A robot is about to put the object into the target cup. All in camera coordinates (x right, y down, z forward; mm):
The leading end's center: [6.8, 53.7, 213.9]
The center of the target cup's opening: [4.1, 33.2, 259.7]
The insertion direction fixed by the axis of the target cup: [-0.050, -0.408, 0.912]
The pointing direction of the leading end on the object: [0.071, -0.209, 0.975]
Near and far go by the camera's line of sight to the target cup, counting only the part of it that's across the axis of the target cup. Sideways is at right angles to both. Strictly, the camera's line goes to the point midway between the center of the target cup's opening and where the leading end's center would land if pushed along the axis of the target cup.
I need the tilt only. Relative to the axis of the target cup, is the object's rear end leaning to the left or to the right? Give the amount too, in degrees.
5° left

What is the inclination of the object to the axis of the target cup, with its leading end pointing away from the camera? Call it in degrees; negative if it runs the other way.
13

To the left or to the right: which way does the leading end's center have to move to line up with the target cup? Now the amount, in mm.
0.2 mm left
